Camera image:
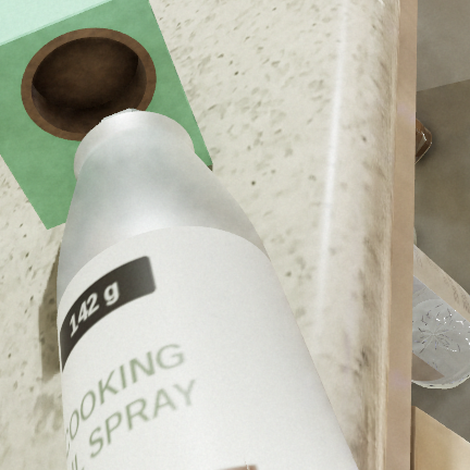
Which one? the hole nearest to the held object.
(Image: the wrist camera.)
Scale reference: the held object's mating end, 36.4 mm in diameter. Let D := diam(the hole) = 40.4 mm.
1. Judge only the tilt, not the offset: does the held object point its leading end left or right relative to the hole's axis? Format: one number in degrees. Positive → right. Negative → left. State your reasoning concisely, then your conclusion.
Leading end at (129, 141)
50 mm back along its center line: (157, 259)
If it were straight, that would be at (164, 265)
The difference has a component of 6.1 px left
At about 3.96 px/mm, that's 6.1 / 3.96 = 1.5 mm
Its back end leans asin(1.5 / 50) = 2° that way, so its leading end points right
So: 2

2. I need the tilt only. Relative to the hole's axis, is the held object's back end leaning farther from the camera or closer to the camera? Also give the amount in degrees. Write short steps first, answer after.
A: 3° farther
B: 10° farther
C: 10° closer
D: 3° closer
If it were straight, the held object would be seen about 40° from end-on
It's seen about 37° from end-on
Its back end leans 40 - 37 = 3° closer to the camera, so its leading end points farther from the camera
So: D

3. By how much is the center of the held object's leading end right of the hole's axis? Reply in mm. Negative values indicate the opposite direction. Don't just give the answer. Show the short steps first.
Leading end at (129, 141), hole at (89, 87)
Gap along the axis ≈ 33.5 mm
Pushed straight in, it lands at (111, 81)
Its miss has a component of 22.7 px right
Scale that way ≈ 2.88 px/mm
Offset = 22.7 / 2.88 = 7.9 mm
So: 7.9
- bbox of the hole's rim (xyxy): [31, 37, 146, 133]
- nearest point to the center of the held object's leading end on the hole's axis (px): (104, 148)
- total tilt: 4°
